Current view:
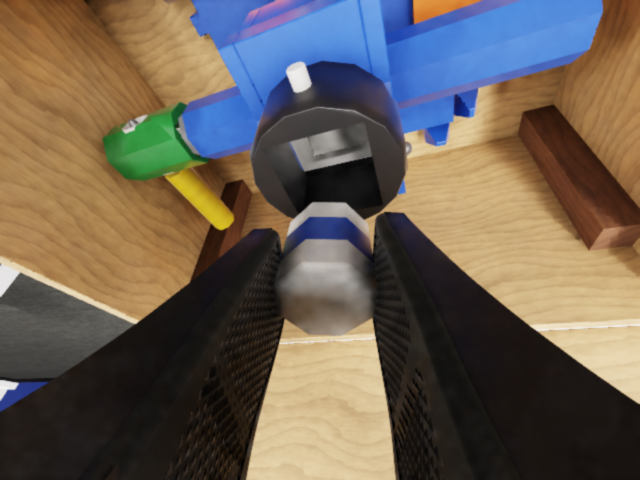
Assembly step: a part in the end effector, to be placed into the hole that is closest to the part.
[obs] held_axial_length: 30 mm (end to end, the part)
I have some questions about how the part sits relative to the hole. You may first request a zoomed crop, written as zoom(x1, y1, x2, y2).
zoom(140, 90, 450, 400)
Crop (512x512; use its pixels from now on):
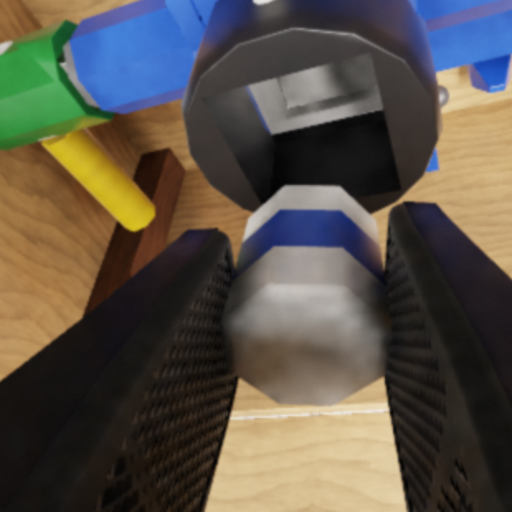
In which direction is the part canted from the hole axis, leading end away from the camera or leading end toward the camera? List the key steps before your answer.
If it were straight, the part would be seen about 52° from end-on
It's seen about 33° from end-on
Its rear end leans 52 - 33 = 19° toward the camera, so its leading end points away from the camera
So: away
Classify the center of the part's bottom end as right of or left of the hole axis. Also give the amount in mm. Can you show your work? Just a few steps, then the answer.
Leading end at x=312, y=235, hole at x=309, y=147
Gap along the axis ≈ 11.6 mm
Pushed straight in, it lands at x=314, y=188
Its miss has a component of 6.6 px right
Scale that way ≈ 5.34 px/mm
Offset = 6.6 / 5.34 = 1.2 mm
So: right, 1.2 mm
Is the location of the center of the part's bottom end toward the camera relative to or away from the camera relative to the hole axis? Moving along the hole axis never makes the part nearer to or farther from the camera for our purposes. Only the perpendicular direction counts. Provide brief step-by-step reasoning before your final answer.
Leading end at x=312, y=235, hole at x=309, y=147
Gap along the axis ≈ 11.6 mm
Pushed straight in, it lands at x=314, y=188
Its miss has a component of 40.3 px away from the camera
Scale that way ≈ 3.9 px/mm
Offset = 40.3 / 3.9 = 10.3 mm
So: away
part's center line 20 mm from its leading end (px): x=308, y=308
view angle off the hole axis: 41°
